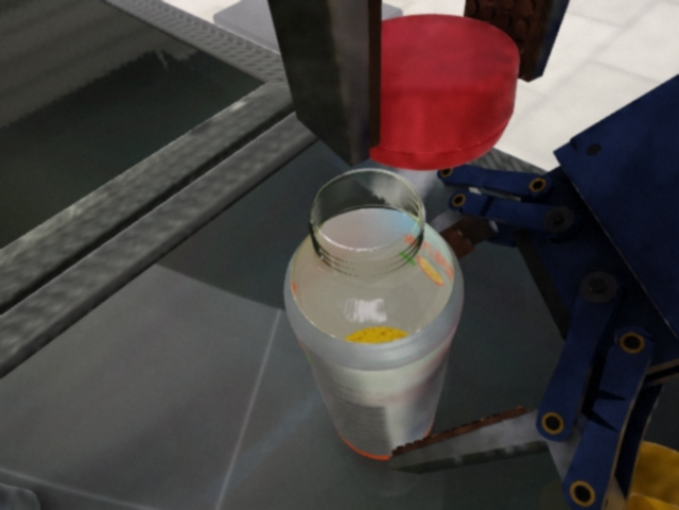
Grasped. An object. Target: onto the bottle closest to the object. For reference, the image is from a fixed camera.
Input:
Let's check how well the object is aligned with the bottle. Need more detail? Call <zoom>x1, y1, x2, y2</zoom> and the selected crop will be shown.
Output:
<zoom>170, 0, 540, 370</zoom>
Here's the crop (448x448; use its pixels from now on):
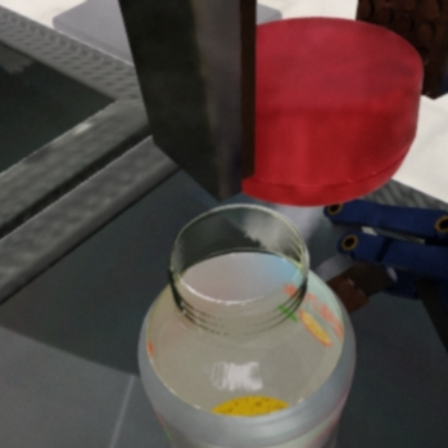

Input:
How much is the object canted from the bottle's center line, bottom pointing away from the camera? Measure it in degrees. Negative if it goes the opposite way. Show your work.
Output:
If it were straight, the object would be seen about 53° from end-on
It's seen about 57° from end-on
Its rear end leans 57 - 53 = 4° farther from the camera, so its bottom points closer to the camera
Answer: -4

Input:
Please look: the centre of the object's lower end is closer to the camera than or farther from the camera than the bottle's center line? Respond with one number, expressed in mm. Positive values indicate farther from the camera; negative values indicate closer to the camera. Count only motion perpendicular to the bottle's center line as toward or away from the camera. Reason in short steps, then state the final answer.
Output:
Bottom at (303, 150), bottle at (236, 251)
Gap along the axis ≈ 18.5 mm
Pushed straight on, it lands at (299, 218)
Its miss has a component of 30.2 px farther from the camera
Scale that way ≈ 3.28 px/mm
Offset = 30.2 / 3.28 = 9.2 mm
Answer: 9.2

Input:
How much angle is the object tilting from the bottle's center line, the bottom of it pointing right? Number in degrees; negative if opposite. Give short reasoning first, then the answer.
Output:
Bottom at (303, 150)
10 mm back along its center line: (307, 101)
If it were straight, that would be at (305, 103)
The difference has a component of 1.7 px right
At about 5.62 px/mm, that's 1.7 / 5.62 = 0.3 mm
Its rear end leans asin(0.3 / 10) = 2° that way, so its bottom points left
Answer: -2

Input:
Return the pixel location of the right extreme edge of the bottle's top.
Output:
(306, 249)

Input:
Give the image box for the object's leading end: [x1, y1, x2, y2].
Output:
[209, 101, 402, 211]

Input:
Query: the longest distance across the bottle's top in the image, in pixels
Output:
136

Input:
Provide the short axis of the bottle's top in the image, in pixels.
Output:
101

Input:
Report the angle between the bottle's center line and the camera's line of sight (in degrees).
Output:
43

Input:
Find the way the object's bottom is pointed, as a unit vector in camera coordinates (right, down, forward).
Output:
[0.07, 0.64, 0.76]
